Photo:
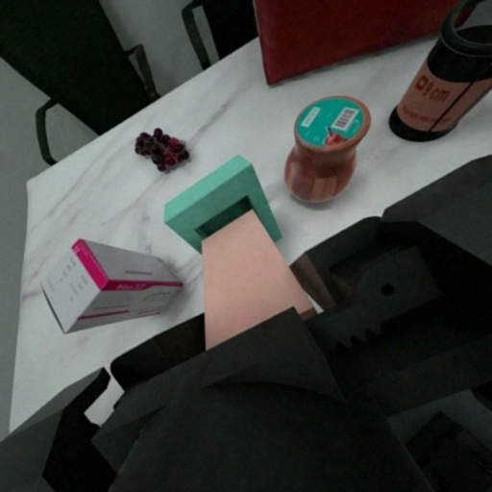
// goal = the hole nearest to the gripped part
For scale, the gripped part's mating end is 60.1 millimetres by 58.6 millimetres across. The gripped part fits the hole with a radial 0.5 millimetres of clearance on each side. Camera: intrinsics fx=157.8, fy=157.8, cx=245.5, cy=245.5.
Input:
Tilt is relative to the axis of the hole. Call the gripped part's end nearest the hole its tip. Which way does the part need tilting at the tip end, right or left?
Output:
Left
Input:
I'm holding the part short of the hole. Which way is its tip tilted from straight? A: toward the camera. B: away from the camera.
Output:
B
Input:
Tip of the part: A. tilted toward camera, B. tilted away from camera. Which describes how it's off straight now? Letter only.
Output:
B
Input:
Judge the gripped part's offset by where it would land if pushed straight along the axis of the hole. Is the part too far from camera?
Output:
Yes
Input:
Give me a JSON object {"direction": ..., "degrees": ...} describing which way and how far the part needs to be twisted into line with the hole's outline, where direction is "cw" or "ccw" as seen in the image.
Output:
{"direction": "cw", "degrees": 2}
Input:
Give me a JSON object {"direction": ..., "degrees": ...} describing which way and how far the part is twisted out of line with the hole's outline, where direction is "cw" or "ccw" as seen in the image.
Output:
{"direction": "ccw", "degrees": 2}
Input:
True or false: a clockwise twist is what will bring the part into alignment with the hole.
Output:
True
